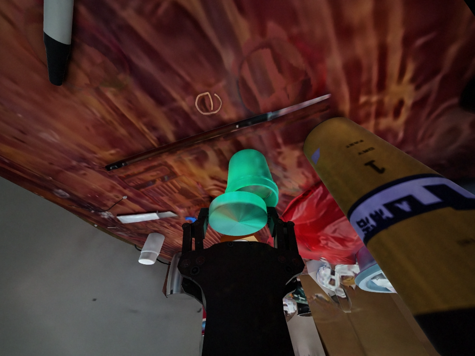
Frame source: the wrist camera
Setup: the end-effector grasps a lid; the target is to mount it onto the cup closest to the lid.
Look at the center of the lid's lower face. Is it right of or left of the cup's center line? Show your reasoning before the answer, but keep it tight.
Leading end at (237, 210), cup at (252, 202)
Gap along the axis ≈ 3.5 mm
Pushed straight on, it lands at (237, 207)
Its miss has a component of 15.0 px left
Scale that way ≈ 0.86 px/mm
Offset = 15.0 / 0.86 = 17.4 mm
=> Left
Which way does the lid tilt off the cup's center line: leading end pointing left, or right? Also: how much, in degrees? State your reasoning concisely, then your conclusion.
Leading end at (237, 210)
10 mm back along its center line: (238, 217)
If it were straight, that would be at (238, 217)
The difference has a component of 0.1 px right
At about 0.89 px/mm, that's 0.1 / 0.89 = 0.1 mm
Its rear end leans asin(0.1 / 10) = 1° that way, so its leading end points left
=> Left, 1°
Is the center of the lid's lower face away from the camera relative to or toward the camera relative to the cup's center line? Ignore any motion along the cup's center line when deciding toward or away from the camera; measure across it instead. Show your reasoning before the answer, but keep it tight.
Leading end at (237, 210), cup at (252, 202)
Gap along the axis ≈ 3.5 mm
Pushed straight on, it lands at (237, 207)
Its miss has a component of 4.5 px away from the camera
Scale that way ≈ 0.53 px/mm
Offset = 4.5 / 0.53 = 8.5 mm
=> Away
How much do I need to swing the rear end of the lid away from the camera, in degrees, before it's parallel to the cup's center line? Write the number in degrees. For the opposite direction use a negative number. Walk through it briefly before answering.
If it were straight, the lid would be seen about 54° from end-on
It's seen about 55° from end-on
Its rear end leans 55 - 54 = 1° away from the camera, so its leading end points toward the camera
=> -1
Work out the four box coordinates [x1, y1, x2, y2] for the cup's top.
[226, 183, 278, 217]
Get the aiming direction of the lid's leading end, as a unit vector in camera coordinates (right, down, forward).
[-0.03, -0.67, 0.74]
